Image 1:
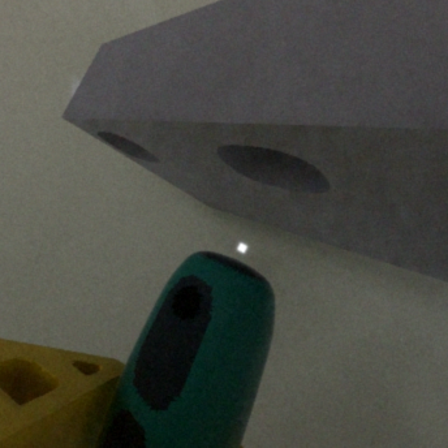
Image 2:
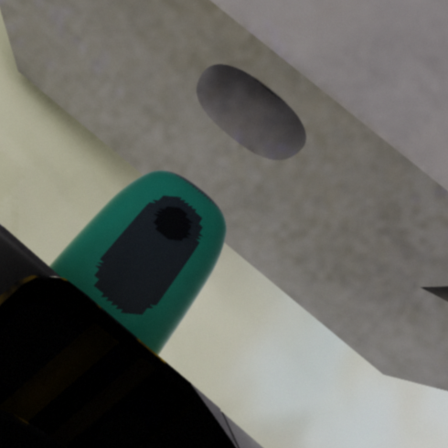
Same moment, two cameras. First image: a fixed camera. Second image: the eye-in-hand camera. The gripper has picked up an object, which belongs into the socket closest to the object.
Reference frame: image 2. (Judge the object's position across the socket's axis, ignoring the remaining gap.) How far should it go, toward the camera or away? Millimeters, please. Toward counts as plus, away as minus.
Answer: -2.4 mm

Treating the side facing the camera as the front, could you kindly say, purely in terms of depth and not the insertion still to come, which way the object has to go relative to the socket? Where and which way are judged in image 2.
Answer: Toward the back

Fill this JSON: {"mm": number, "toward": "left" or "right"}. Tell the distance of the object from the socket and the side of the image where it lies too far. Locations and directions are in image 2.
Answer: {"mm": 1.9, "toward": "right"}

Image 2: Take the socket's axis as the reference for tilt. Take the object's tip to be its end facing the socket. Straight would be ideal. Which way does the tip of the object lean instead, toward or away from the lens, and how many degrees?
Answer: Away from the lens, 2°

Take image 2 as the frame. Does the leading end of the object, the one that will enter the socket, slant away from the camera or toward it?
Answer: away
